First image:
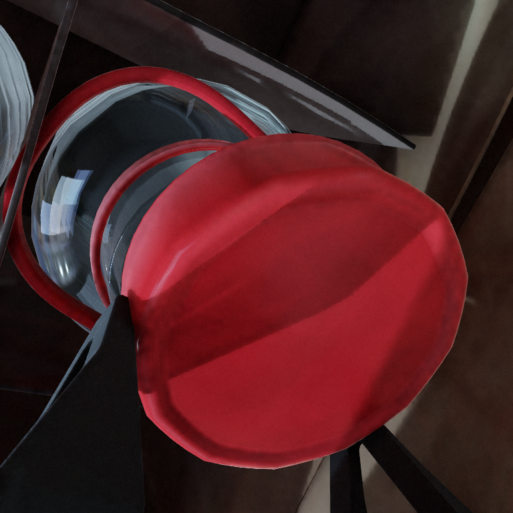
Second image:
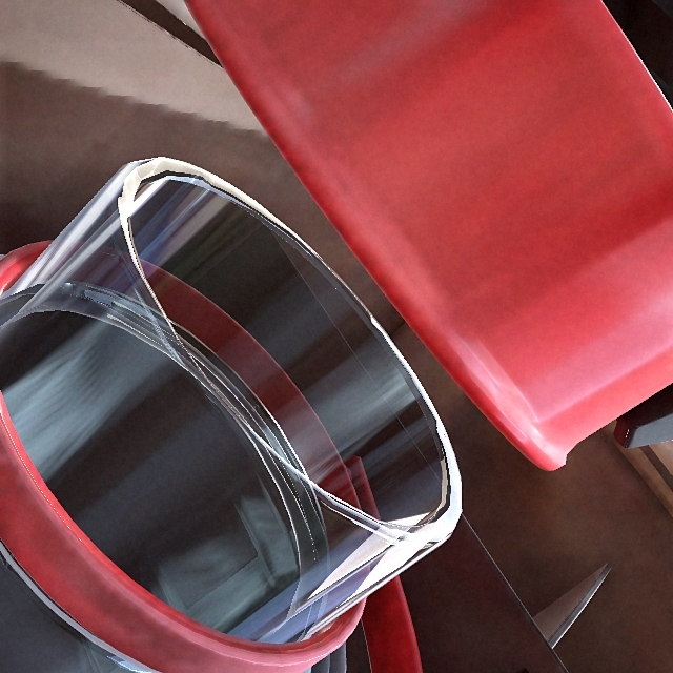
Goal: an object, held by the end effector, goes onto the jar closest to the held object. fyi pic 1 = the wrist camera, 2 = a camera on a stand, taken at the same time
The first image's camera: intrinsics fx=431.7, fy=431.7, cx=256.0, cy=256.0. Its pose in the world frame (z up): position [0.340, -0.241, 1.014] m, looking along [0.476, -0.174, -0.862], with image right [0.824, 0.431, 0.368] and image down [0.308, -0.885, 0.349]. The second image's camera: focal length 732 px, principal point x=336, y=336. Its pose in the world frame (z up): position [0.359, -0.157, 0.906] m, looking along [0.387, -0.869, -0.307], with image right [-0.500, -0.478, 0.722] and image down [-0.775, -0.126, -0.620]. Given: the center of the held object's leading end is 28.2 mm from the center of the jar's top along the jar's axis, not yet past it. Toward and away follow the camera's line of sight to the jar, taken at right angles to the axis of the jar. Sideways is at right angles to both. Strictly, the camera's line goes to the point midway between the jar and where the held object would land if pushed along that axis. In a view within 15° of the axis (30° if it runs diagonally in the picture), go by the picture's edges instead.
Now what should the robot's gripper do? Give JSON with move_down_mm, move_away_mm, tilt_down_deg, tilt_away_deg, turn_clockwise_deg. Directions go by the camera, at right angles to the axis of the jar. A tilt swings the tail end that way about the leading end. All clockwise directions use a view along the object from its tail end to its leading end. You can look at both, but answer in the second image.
{"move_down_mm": 9.0, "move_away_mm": 9.7, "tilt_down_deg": -5, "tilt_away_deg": -5, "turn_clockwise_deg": 0}
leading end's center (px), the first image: x=277, y=284
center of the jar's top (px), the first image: x=230, y=281
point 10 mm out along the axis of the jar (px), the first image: x=238, y=291
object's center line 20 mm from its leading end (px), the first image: x=297, y=314
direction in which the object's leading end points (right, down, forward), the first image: [-0.28, -0.43, 0.85]
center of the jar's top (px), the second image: x=310, y=333
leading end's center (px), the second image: x=375, y=214
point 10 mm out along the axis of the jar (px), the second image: x=345, y=302
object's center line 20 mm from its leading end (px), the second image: x=465, y=145
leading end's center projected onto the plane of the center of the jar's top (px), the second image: x=268, y=310
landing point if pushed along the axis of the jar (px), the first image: x=250, y=258

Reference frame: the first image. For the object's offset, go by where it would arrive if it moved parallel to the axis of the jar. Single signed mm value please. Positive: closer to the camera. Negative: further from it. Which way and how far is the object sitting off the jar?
2.3
